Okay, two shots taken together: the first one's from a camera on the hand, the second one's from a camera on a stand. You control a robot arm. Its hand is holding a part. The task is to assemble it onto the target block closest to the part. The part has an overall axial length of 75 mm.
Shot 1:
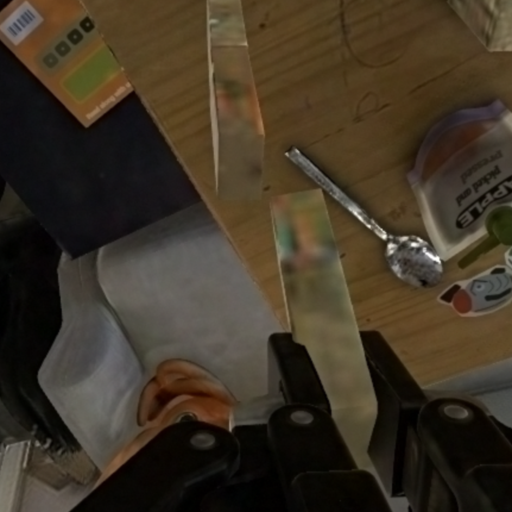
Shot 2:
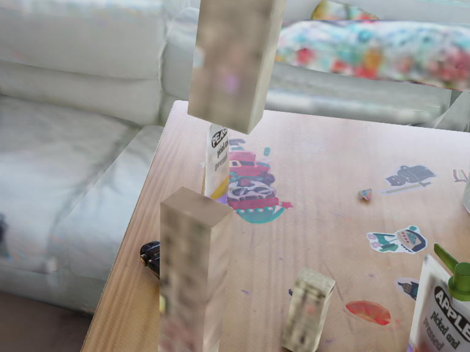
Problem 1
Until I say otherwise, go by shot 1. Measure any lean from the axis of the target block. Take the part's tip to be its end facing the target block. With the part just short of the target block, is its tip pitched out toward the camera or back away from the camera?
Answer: Out toward the camera
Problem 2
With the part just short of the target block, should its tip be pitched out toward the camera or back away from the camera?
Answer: Back away from the camera
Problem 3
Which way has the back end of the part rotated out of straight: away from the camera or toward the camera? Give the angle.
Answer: Away from the camera, 4°
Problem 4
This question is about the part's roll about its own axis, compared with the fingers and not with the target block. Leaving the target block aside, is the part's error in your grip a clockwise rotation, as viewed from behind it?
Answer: No
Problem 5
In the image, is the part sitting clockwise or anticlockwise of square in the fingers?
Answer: anticlockwise
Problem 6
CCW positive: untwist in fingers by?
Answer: -11°
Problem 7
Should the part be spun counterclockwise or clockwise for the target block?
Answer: Clockwise
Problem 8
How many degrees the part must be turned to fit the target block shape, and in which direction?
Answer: 10° clockwise
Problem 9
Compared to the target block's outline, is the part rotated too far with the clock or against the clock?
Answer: against
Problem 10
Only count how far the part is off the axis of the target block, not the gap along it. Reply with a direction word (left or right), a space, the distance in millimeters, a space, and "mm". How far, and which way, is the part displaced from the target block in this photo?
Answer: right 14.8 mm
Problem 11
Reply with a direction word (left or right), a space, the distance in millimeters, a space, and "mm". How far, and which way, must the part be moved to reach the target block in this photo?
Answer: left 14.8 mm
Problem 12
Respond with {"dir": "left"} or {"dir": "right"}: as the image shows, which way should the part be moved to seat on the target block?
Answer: {"dir": "left"}
